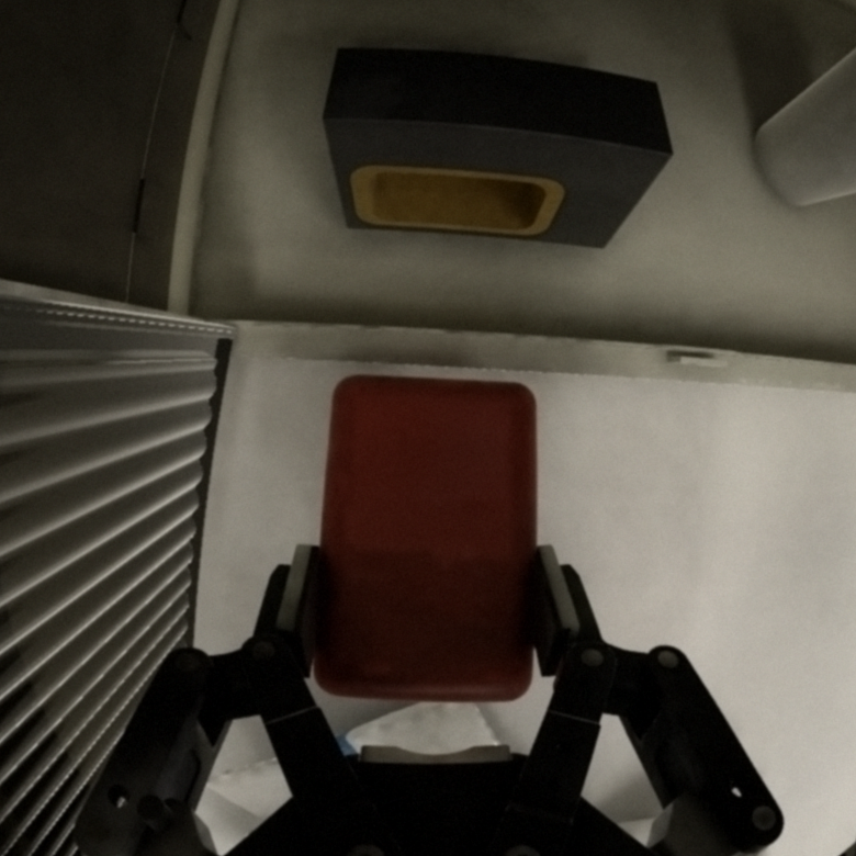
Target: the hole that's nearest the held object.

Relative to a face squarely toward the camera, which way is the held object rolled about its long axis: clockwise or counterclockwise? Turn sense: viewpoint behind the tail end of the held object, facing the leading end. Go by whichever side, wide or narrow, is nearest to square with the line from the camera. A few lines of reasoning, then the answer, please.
Across its leading end, its midline runs from (348, 384) to (519, 392)
Square to the camera, that would run from (348, 384) to (520, 391)
So it's rolled about 2° clockwise
Answer: clockwise
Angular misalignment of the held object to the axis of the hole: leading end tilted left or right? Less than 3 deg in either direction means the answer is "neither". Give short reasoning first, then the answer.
Leading end at (434, 388)
50 mm back along its center line: (428, 539)
If it were straight, that would be at (425, 538)
The difference has a component of 2.7 px right
At about 3.14 px/mm, that's 2.7 / 3.14 = 0.9 mm
Its tail end leans asin(0.9 / 50) = 1° that way, so its leading end points left
Answer: neither
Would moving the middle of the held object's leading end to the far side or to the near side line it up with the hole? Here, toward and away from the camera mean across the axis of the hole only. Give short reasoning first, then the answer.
Leading end at (434, 388), hole at (455, 202)
Gap along the axis ≈ 74.0 mm
Pushed straight in, it lands at (444, 197)
Its miss has a component of 4.0 px to the near side
Scale that way ≈ 1.36 px/mm
Offset = 4.0 / 1.36 = 2.9 mm
Answer: far side
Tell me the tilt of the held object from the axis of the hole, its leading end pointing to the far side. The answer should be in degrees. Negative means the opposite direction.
6
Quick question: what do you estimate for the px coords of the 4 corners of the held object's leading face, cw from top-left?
(343, 369), (528, 378), (511, 403), (352, 396)
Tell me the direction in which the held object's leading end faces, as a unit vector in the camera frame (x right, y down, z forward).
[0.04, -0.94, 0.33]
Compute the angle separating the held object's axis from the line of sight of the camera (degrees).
72 deg
